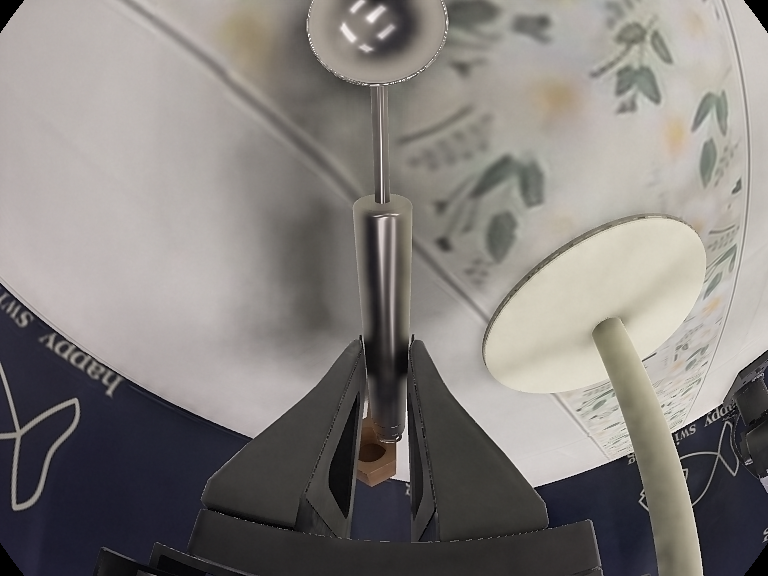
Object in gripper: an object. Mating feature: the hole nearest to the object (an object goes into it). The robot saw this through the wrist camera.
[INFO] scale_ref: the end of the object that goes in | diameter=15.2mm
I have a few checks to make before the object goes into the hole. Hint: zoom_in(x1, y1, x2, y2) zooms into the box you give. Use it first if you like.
zoom_in(300, 340, 460, 500)
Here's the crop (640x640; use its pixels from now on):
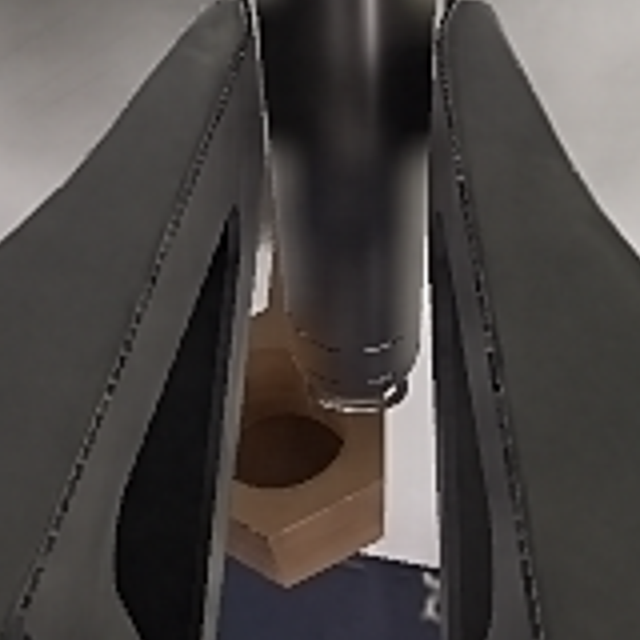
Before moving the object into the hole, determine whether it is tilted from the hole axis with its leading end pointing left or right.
left
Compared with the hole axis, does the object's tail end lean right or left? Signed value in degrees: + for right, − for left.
2
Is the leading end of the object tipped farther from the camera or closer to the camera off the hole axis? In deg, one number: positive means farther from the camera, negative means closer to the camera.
-10
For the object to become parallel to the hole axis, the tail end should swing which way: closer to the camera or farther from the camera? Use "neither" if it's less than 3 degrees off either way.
closer
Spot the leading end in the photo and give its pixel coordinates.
(357, 409)
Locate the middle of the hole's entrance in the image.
(272, 416)
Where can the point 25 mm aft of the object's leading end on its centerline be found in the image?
(354, 309)
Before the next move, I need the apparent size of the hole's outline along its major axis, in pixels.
154
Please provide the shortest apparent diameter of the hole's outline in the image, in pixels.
141
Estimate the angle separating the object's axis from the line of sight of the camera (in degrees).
27
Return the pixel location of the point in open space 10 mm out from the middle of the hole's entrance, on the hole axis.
(266, 392)
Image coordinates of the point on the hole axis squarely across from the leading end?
(272, 416)
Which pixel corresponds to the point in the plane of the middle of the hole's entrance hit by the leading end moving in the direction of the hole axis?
(357, 410)
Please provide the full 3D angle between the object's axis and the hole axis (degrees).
10
